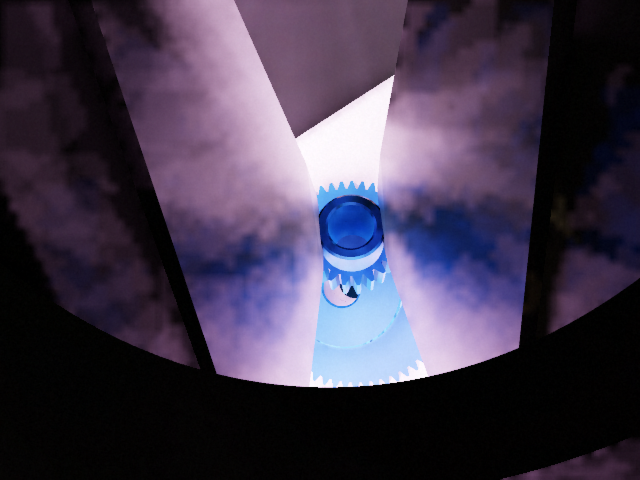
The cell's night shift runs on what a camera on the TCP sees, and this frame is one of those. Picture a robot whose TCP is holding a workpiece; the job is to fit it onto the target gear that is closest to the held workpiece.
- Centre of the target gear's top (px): (341, 287)
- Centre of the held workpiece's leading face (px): (352, 253)
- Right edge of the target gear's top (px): (402, 289)
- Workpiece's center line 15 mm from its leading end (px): (351, 234)
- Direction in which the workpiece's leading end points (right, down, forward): [0.09, 0.32, 0.94]
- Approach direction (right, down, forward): [0.26, 0.02, 0.97]
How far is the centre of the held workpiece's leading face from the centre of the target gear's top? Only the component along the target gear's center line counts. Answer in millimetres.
Can't tell exactly from nearly end-on: about 0 to 9 mm. A look from the side would settle it.
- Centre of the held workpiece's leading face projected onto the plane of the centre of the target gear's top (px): (355, 252)
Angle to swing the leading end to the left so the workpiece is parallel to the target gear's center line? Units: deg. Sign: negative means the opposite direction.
-9
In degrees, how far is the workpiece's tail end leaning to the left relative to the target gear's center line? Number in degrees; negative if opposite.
-9
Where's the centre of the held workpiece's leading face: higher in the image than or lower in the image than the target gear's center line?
Higher
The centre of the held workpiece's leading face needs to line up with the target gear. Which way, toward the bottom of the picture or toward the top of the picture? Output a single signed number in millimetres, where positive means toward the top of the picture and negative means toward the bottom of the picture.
-9.6
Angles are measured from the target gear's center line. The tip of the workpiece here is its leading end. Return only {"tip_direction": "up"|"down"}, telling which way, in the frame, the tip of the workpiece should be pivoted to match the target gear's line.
{"tip_direction": "up"}
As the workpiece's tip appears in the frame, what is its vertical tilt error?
Tip tilted down
